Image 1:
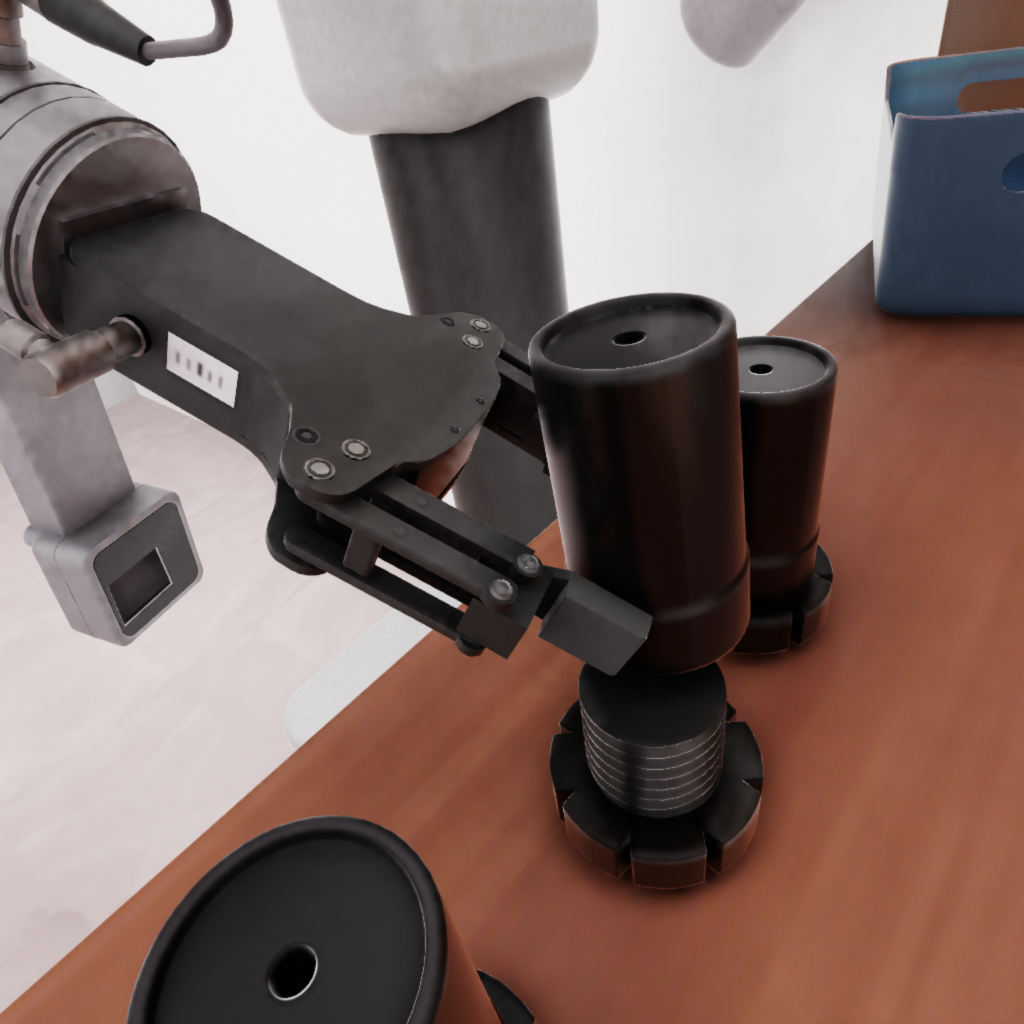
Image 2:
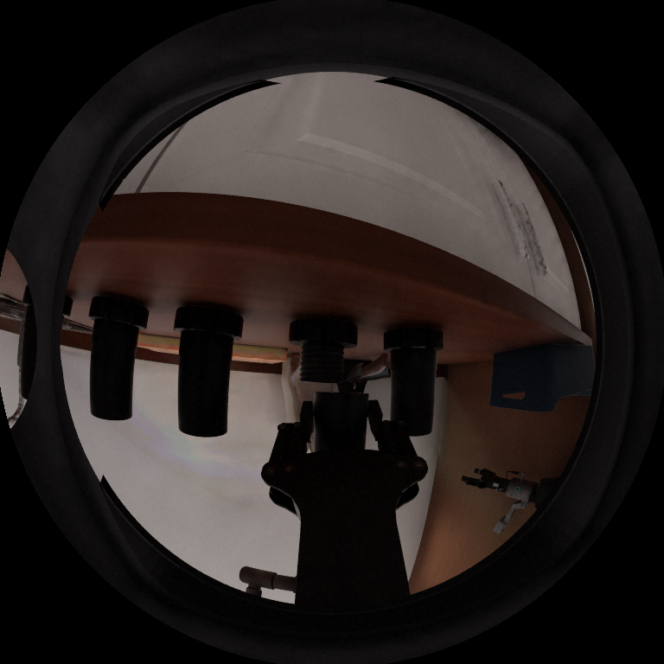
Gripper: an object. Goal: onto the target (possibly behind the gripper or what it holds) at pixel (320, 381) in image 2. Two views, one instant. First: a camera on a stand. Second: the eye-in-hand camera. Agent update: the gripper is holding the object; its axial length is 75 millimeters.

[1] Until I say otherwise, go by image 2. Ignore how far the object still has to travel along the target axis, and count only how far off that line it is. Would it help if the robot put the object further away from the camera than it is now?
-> Yes

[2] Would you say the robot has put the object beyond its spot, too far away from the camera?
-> No

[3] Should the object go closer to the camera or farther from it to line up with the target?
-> Farther

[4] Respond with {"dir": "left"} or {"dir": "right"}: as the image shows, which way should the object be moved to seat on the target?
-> {"dir": "left"}

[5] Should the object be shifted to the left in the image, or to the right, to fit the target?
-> It should be shifted to the left.

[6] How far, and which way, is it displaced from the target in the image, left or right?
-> 17.1 mm right

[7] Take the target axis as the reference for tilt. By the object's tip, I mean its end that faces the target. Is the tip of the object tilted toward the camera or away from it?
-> away

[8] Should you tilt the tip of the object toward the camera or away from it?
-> toward
